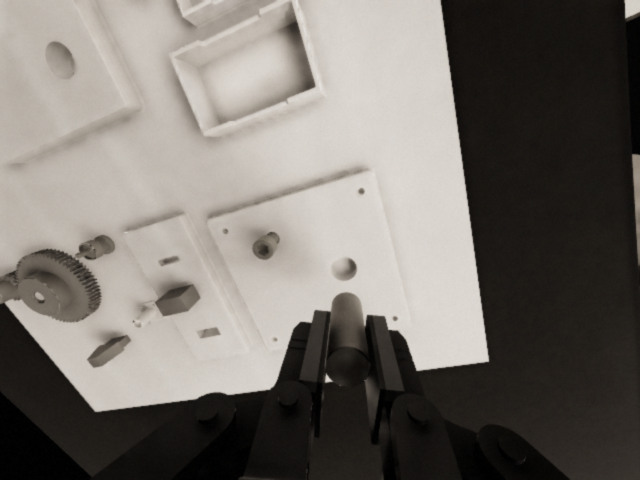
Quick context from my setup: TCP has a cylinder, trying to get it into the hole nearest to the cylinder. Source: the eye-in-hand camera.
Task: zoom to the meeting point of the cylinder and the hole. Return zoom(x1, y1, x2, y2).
zoom(240, 190, 460, 410)
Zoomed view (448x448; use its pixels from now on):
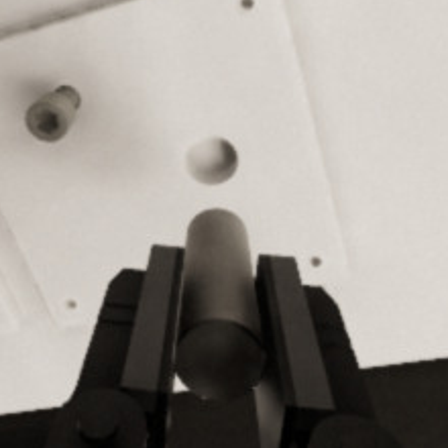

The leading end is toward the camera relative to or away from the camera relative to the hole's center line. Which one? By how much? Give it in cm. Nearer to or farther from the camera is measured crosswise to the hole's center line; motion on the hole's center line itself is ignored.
0.44 cm away

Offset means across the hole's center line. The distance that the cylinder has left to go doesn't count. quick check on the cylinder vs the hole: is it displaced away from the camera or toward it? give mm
away from the camera, 4.4 mm

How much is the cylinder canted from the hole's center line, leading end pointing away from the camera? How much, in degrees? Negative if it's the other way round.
10

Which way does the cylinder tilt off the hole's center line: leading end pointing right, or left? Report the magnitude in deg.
1° left

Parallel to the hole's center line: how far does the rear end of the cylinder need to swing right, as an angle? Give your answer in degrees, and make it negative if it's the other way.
-1

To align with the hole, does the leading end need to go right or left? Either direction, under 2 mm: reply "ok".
left

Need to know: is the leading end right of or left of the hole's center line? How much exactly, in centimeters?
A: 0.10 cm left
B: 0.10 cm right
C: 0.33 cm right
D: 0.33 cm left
C

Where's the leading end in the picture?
(217, 236)

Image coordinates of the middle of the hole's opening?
(210, 161)

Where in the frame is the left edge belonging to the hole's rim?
(183, 158)

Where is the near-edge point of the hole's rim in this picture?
(211, 136)

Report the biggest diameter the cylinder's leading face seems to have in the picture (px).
61

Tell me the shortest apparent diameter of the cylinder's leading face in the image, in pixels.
56

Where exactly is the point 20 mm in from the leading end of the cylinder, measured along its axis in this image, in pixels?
(217, 275)

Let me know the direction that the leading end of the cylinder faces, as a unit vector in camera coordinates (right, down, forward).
[0.09, -0.19, 0.98]

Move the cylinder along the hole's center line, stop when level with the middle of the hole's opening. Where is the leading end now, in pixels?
(220, 173)
